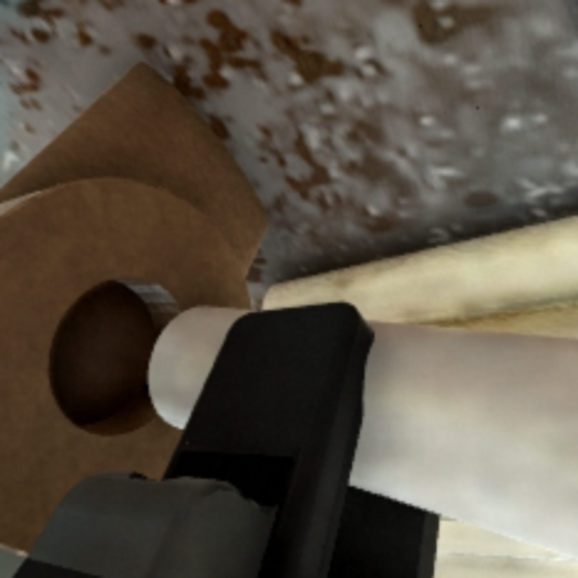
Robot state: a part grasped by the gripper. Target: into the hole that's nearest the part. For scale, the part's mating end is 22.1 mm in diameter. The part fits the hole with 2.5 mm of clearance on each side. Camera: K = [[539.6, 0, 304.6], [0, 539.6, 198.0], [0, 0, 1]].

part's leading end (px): (197, 365)
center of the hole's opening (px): (126, 353)
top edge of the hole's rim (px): (142, 277)
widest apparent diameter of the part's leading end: 124 px
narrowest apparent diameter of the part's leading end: 91 px
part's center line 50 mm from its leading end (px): (441, 414)
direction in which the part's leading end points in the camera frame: [-0.76, 0.07, 0.65]
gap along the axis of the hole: 4 mm
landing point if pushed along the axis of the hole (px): (184, 363)
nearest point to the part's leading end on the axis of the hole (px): (138, 355)
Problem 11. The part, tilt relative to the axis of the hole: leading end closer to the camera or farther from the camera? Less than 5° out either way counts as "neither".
neither
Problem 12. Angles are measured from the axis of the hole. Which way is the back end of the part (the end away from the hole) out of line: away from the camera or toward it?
Away from the camera
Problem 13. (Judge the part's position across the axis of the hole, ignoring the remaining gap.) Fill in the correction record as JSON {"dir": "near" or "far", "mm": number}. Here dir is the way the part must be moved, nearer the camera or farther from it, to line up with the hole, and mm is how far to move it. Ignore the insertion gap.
{"dir": "near", "mm": 13}
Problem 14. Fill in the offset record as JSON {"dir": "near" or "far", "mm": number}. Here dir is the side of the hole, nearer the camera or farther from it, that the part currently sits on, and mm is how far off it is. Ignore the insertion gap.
{"dir": "far", "mm": 13}
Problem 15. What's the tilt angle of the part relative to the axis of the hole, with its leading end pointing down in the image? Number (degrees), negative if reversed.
-2
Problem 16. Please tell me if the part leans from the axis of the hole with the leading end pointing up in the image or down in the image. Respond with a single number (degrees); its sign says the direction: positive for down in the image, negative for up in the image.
-2
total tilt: 3°
